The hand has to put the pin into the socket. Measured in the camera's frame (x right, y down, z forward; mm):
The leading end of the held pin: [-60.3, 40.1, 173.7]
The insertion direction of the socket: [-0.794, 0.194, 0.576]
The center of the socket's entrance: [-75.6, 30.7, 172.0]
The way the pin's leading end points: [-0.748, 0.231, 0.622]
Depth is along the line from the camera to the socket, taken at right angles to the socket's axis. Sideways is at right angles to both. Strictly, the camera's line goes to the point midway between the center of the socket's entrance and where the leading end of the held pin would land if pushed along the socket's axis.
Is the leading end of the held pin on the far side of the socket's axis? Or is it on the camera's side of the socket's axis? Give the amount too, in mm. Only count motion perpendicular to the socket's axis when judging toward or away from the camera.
far side, 11 mm
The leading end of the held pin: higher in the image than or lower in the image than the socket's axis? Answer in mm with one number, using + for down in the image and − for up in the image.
11
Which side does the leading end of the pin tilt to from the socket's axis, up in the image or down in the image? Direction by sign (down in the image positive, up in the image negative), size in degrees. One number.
2
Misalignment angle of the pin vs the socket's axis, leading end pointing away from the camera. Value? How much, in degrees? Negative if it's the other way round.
4
